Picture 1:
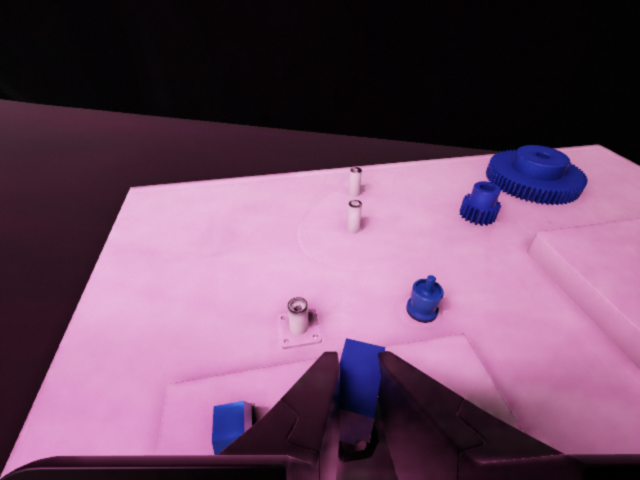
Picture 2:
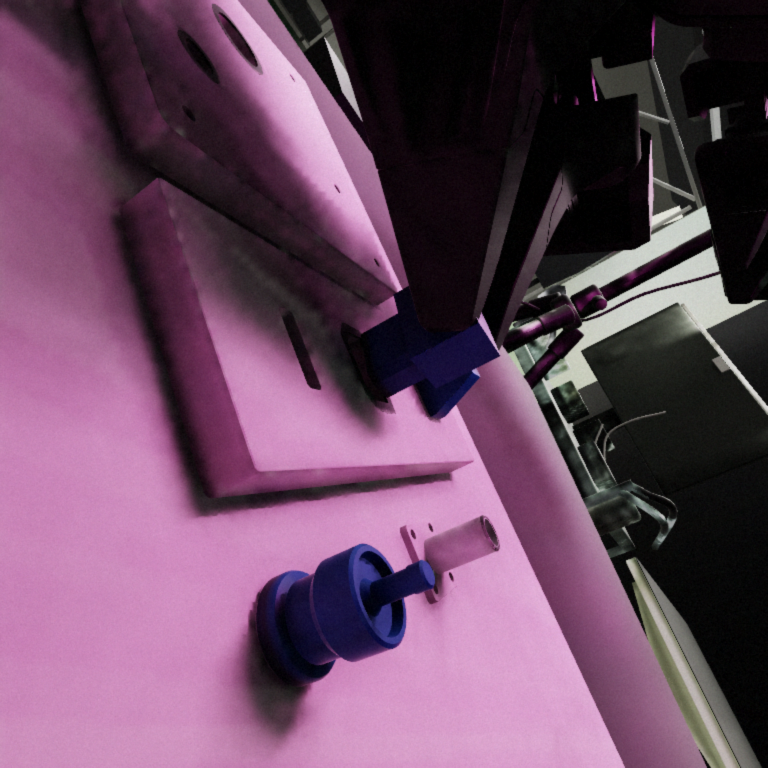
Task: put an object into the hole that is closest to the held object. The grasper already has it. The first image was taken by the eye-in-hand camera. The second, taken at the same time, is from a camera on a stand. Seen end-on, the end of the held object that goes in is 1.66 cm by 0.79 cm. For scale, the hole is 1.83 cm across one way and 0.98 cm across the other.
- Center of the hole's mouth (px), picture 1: (351, 420)
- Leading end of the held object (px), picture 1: (354, 416)
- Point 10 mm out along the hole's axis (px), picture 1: (353, 407)
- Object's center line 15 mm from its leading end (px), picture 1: (356, 394)
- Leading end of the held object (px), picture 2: (373, 362)
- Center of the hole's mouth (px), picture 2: (365, 366)
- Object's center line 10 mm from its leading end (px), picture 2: (410, 342)
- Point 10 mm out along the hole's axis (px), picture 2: (402, 346)
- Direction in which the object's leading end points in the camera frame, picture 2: [-0.85, 0.44, 0.30]
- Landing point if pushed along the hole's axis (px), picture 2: (365, 367)
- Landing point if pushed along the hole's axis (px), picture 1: (353, 419)

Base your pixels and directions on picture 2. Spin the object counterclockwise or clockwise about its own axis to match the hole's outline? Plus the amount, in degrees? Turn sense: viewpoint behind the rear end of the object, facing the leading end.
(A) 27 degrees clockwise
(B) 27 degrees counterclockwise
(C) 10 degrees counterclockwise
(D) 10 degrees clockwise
B

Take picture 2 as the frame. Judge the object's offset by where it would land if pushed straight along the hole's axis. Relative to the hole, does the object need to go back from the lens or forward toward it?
Back from the lens, 1 mm.

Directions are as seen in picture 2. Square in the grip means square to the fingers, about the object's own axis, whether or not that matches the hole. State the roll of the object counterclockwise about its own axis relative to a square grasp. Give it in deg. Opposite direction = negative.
-16
